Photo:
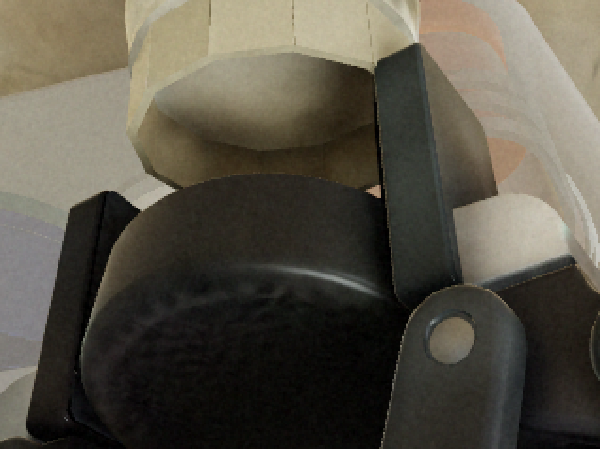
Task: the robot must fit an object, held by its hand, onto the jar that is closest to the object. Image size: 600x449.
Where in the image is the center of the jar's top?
(276, 139)
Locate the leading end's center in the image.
(283, 302)
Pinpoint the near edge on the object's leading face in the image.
(284, 171)
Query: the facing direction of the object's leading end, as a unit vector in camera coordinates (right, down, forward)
[0.07, -0.59, 0.80]
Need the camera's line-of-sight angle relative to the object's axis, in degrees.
51
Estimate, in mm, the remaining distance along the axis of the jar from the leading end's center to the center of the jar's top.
22.5 mm
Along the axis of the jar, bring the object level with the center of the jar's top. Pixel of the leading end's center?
(278, 162)
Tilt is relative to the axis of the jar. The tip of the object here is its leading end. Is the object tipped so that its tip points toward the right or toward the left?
Its tip points toward the right.
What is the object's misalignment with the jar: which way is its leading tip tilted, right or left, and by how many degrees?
Right, 6 degrees
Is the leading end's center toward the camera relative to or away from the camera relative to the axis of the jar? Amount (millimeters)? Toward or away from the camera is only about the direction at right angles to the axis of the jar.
6.2 mm away
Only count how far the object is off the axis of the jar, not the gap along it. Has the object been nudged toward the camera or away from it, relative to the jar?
Away from it
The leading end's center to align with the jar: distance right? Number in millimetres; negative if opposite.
-0.2
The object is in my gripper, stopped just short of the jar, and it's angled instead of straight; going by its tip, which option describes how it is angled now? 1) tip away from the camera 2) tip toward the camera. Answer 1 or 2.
1
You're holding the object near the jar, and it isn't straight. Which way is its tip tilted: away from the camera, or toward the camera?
away
